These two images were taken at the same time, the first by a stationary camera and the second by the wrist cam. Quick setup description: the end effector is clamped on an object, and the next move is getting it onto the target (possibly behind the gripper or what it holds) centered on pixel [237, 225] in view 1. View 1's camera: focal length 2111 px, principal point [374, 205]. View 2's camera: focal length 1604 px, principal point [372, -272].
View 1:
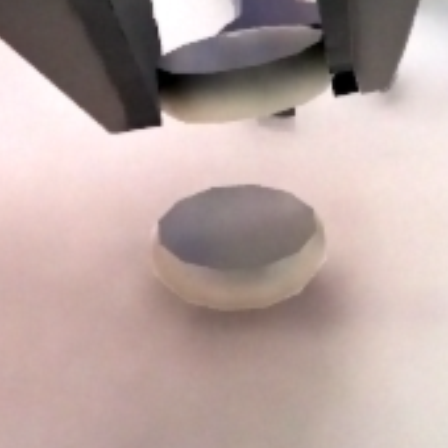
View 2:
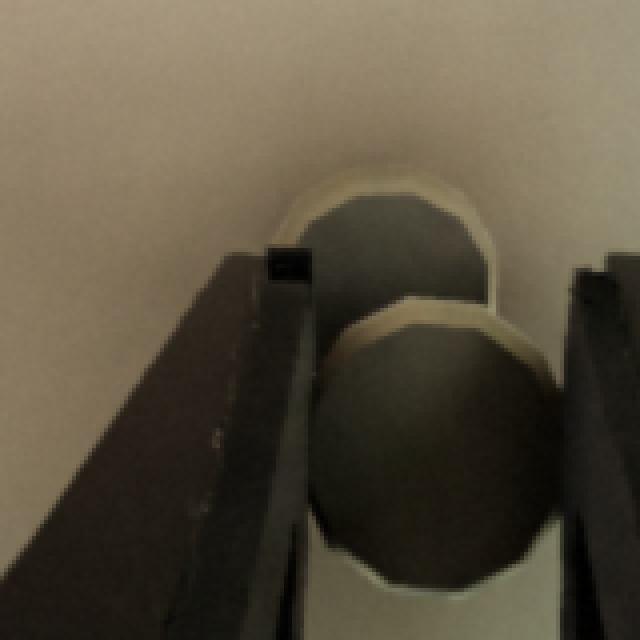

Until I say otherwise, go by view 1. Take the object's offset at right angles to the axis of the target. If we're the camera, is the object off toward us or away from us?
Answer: toward us
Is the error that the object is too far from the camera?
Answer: No
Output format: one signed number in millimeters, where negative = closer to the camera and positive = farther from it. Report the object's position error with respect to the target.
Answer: -1.8
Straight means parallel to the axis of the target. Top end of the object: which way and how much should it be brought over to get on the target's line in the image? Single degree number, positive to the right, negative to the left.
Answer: 7°
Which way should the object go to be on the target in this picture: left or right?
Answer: left
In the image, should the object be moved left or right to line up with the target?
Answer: Left
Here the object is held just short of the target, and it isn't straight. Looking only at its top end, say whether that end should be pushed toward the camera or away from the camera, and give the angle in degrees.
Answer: Toward the camera, 14°
